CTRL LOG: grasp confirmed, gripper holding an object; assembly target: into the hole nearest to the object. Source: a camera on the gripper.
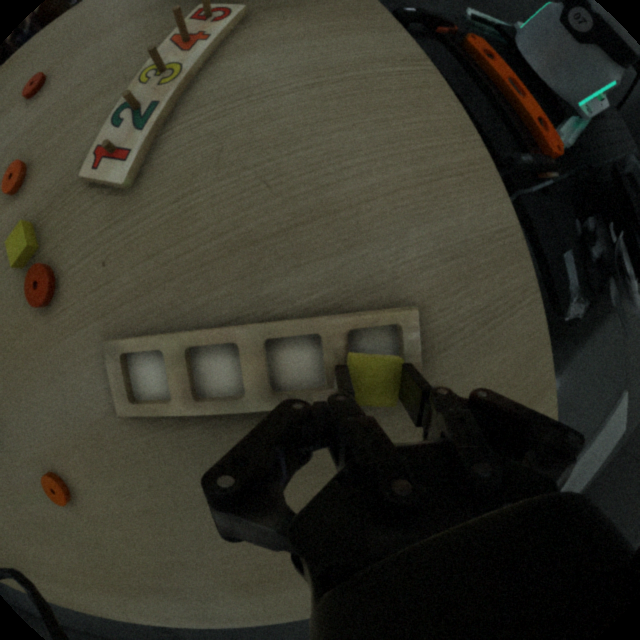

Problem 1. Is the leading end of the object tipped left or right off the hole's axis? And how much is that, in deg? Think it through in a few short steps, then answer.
Leading end at [370, 377]
10 mm back along its center line: [374, 382]
If it were straight, that would be at [375, 381]
The difference has a component of 0.8 px left
At about 1.69 px/mm, that's 0.8 / 1.69 = 0.5 mm
Its back end leans asin(0.5 / 10) = 3° that way, so its leading end points right
Final answer: right, 3 degrees
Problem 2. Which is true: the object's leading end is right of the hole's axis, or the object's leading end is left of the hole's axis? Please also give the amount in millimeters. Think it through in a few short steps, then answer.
Leading end at [370, 377], hole at [377, 355]
Gap along the axis ≈ 5.5 mm
Pushed straight in, it lands at [368, 375]
Its miss has a component of 8.3 px left
Scale that way ≈ 1.55 px/mm
Offset = 8.3 / 1.55 = 5.4 mm
Final answer: left, 5.4 mm
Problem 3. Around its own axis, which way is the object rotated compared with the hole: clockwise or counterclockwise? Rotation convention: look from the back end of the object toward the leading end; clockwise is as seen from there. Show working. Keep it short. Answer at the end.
Across its leading end, its midline runs from [344, 375] to [395, 378]
Matched to the hole, that would run from [344, 380] to [395, 374]
So it's rolled about 11° clockwise
Final answer: clockwise
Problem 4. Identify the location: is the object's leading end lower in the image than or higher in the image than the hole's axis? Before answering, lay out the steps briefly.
Leading end at [370, 377], hole at [377, 355]
Gap along the axis ≈ 5.5 mm
Pushed straight in, it lands at [368, 375]
Its miss has a component of 19.8 px down in the image
Scale that way ≈ 1.58 px/mm
Offset = 19.8 / 1.58 = 12.5 mm
Final answer: lower
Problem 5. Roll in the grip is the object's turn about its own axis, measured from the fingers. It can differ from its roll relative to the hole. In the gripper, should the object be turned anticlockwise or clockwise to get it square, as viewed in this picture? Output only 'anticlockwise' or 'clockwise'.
anticlockwise
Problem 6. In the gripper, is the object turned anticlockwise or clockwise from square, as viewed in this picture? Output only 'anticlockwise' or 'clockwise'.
clockwise
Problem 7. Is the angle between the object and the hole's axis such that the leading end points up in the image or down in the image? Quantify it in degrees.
up, 3 degrees
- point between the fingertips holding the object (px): [372, 378]
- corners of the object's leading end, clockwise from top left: [347, 351], [399, 355], [392, 401], [342, 398]
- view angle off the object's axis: 21 degrees
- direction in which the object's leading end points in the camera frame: [-0.04, -0.10, 0.99]
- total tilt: 4 degrees
